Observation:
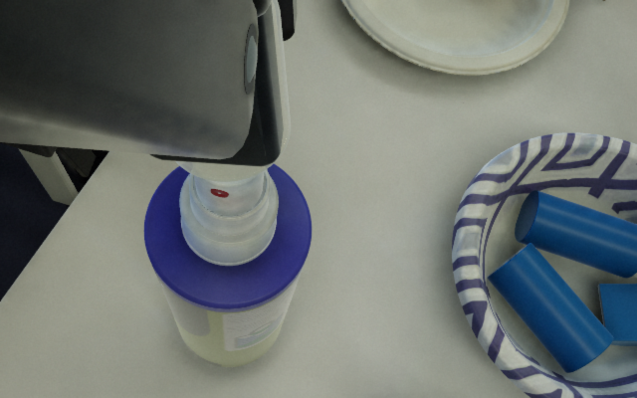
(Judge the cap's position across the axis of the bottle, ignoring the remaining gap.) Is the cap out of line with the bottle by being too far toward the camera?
Yes
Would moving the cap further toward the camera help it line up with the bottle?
No
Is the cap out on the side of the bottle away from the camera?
No
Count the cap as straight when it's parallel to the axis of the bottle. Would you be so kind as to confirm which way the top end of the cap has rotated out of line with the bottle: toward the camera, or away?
Away
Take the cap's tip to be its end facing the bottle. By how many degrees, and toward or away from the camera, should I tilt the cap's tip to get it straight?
7 degrees, away from the camera.
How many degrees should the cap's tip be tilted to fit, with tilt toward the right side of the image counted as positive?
-5°
